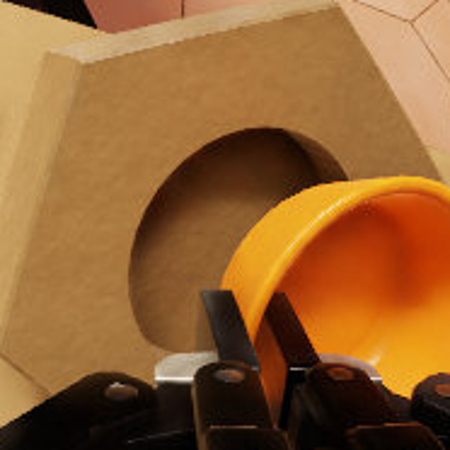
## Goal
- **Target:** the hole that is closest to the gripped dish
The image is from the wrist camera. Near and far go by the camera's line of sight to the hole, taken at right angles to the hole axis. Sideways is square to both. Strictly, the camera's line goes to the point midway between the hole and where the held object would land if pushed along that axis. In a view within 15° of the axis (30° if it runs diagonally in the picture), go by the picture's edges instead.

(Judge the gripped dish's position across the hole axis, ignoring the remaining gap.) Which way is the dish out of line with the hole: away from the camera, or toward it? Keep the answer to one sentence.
It is out of line away from the camera.

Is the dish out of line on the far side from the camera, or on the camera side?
On the far side from the camera, 9.1 mm.

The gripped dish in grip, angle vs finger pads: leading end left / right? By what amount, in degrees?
21° left

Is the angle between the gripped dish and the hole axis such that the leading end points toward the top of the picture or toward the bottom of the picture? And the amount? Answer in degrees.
1° up

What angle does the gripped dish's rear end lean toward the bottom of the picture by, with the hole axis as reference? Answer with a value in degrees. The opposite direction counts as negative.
1

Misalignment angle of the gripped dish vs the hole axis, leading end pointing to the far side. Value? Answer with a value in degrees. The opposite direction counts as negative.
-1
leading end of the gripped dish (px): (313, 294)
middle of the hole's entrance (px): (253, 259)
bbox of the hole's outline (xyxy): [129, 127, 358, 379]
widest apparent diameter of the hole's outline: 267 px
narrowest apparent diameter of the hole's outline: 213 px
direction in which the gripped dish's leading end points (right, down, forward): [-0.40, -0.32, 0.86]
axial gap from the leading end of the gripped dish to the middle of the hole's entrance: 0.0181 m
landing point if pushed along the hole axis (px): (276, 270)
